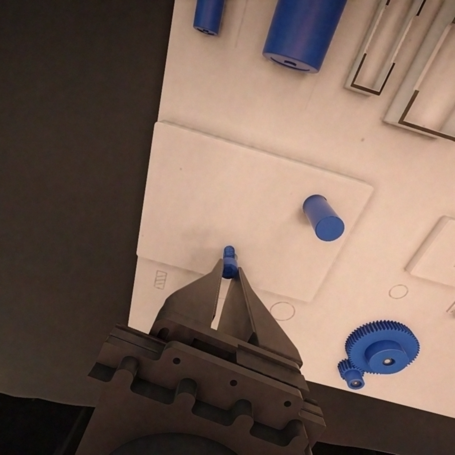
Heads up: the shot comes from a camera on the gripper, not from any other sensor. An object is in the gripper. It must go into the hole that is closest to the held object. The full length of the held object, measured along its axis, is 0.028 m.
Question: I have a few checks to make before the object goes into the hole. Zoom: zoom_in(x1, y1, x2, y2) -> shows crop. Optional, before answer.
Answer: zoom_in(180, 200, 280, 300)
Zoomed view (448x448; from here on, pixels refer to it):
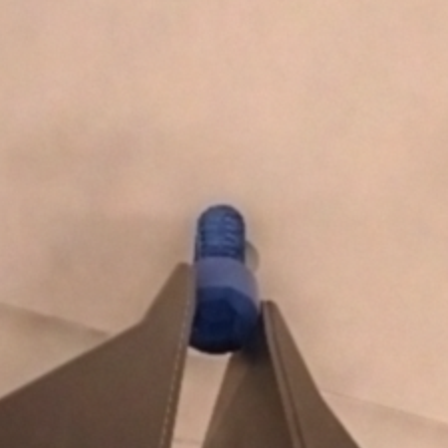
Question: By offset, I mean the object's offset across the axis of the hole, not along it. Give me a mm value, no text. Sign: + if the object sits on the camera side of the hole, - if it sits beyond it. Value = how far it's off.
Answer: 8.0
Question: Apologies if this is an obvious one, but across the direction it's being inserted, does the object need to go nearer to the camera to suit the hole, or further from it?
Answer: further
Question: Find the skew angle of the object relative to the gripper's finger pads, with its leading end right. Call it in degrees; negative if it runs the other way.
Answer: -3
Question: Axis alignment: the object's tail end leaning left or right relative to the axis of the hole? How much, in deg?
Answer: Right, 2 degrees
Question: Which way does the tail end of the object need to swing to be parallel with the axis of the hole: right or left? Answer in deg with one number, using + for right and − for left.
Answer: -2
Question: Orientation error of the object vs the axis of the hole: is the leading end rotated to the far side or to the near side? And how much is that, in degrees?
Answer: Far side, 1 degree
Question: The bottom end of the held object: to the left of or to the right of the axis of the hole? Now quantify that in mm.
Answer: Left, 2.8 mm
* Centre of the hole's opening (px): (233, 260)
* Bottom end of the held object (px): (221, 225)
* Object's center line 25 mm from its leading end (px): (217, 308)
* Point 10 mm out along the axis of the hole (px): (230, 292)
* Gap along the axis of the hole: 2.1 mm
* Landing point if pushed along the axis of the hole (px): (222, 219)
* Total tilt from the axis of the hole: 3 degrees
